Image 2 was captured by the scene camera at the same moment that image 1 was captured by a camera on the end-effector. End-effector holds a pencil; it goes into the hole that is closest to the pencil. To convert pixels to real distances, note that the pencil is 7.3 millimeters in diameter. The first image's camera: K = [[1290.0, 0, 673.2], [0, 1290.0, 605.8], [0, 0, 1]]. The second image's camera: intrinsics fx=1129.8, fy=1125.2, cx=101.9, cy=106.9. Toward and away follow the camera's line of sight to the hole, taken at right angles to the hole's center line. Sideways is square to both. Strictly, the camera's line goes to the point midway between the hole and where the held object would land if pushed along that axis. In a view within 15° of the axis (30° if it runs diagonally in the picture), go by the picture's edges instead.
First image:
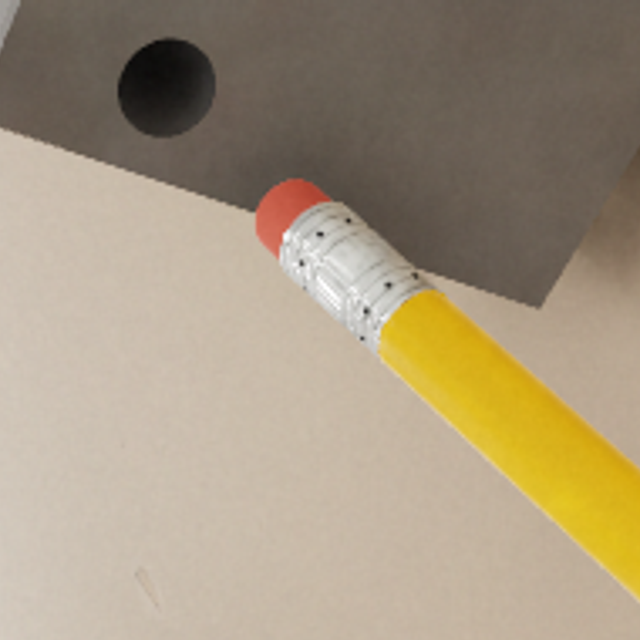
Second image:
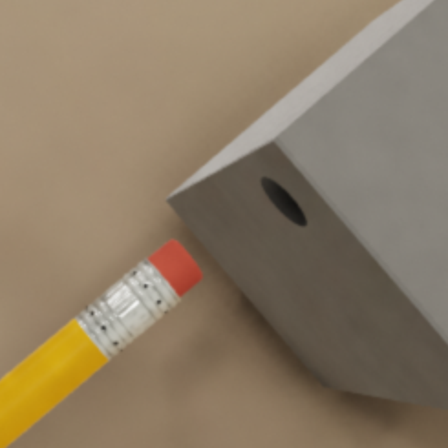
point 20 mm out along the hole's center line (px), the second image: [169, 302]
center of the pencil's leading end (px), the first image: [284, 211]
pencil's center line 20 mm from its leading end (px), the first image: [441, 354]
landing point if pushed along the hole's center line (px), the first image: [203, 131]

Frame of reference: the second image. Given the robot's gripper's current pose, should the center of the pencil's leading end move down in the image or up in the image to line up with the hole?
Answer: down

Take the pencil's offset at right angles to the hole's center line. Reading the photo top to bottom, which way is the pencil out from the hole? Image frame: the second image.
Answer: Toward the top

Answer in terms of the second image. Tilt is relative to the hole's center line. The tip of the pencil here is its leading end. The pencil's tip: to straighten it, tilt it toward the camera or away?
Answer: Away, by 7°.

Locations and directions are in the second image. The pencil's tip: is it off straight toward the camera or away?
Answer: Toward, by 7°.

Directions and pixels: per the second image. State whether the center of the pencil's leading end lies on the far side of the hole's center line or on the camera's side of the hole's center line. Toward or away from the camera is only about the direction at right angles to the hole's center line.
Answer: far side

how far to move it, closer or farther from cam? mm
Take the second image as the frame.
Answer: closer, 4.4 mm
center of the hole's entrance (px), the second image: [283, 201]
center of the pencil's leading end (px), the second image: [189, 256]
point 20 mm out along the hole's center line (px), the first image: [295, 214]
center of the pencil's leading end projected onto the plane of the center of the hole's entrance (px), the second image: [262, 192]
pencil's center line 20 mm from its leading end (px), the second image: [72, 354]
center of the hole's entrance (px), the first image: [168, 89]
